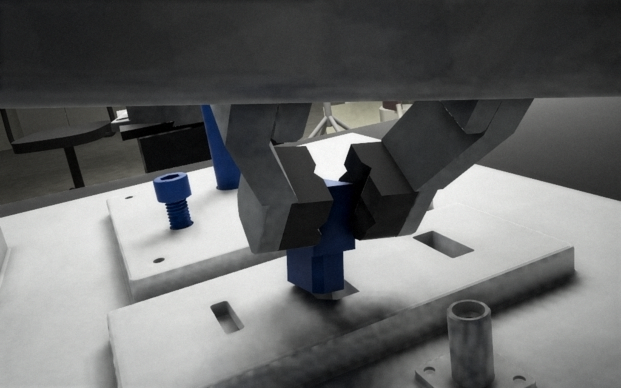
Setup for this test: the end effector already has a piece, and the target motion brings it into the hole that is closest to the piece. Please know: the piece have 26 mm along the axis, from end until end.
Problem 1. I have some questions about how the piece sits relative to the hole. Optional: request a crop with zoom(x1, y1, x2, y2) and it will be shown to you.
zoom(240, 230, 370, 360)
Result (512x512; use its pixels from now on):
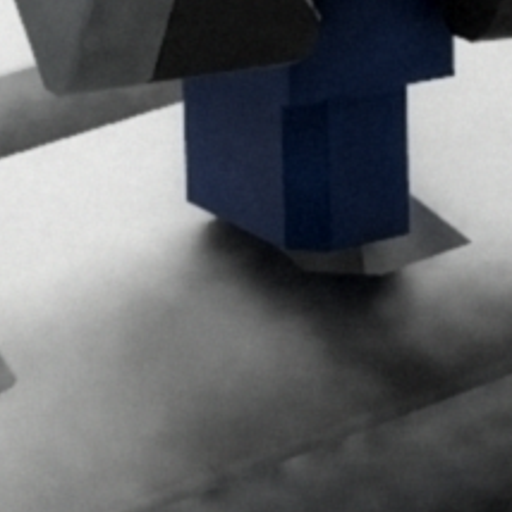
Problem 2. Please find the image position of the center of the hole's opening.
(337, 211)
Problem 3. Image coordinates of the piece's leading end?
(287, 213)
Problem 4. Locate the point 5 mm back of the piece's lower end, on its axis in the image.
(285, 139)
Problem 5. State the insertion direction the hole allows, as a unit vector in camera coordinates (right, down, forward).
[0.15, 0.94, 0.30]
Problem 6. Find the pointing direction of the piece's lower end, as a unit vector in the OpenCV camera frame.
[0.03, 0.99, 0.14]
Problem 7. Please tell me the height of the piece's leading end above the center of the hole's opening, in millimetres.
2.1 mm
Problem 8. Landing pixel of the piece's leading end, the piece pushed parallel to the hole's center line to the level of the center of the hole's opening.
(292, 241)
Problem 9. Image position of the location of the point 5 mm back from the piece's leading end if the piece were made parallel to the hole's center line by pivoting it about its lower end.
(275, 144)
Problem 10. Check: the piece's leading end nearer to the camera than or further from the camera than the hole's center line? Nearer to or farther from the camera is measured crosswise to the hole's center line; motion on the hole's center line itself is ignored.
Nearer
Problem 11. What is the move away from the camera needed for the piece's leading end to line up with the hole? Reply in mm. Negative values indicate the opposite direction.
3.2
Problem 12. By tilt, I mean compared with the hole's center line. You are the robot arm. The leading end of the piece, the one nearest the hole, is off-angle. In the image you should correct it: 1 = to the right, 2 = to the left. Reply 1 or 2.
1
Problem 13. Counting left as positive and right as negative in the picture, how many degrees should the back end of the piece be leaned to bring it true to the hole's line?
7°
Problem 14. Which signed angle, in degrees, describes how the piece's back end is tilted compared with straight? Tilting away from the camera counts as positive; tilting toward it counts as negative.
+9°
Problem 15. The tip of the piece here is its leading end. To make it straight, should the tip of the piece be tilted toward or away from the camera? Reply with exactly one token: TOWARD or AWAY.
AWAY
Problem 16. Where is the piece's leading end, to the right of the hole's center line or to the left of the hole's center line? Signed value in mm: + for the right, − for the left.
-3.3
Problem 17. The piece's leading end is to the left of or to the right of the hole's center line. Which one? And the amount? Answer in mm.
Left, 3.3 mm
